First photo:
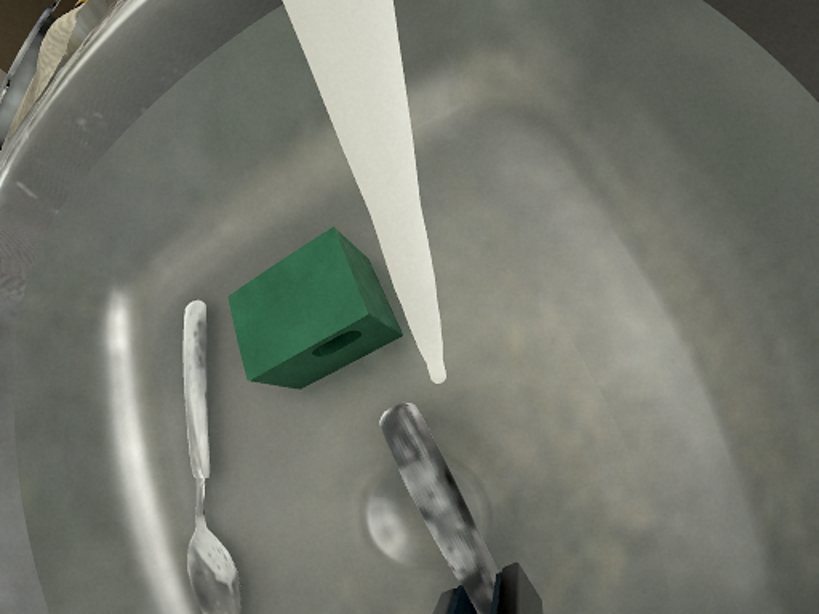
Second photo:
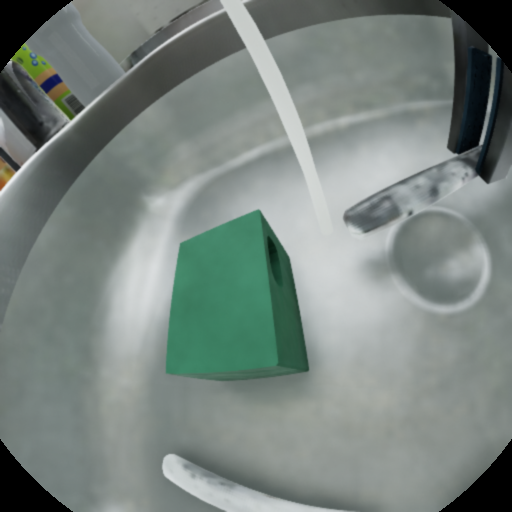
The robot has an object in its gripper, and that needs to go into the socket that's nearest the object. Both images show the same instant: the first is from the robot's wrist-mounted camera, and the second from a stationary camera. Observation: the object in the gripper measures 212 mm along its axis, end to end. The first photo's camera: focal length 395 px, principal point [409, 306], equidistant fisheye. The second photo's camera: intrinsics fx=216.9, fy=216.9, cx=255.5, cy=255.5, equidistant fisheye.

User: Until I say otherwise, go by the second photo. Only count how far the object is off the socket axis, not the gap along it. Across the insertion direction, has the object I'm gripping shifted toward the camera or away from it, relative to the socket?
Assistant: It has shifted away from the camera.
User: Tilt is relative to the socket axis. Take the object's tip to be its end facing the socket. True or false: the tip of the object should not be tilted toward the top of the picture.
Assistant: False
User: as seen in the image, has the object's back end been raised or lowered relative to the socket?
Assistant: it's been raised.
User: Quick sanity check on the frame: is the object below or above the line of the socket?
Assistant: Above
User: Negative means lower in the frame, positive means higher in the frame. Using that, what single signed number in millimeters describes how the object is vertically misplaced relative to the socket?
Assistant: +3.5 mm
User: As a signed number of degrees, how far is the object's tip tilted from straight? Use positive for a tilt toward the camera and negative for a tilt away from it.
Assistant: -2°
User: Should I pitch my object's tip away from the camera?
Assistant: No.
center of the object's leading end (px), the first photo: [394, 407]
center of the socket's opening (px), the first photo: [336, 344]
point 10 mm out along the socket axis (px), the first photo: [345, 367]
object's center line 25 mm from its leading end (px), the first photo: [423, 468]
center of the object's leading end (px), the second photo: [347, 227]
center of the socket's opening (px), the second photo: [275, 261]
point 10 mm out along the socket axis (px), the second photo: [300, 252]
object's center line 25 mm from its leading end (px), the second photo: [398, 201]
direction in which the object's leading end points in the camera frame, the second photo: [-0.85, 0.42, 0.33]
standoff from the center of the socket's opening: 30.7 mm
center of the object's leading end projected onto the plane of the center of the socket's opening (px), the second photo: [278, 250]
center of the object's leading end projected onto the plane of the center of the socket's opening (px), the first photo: [365, 336]
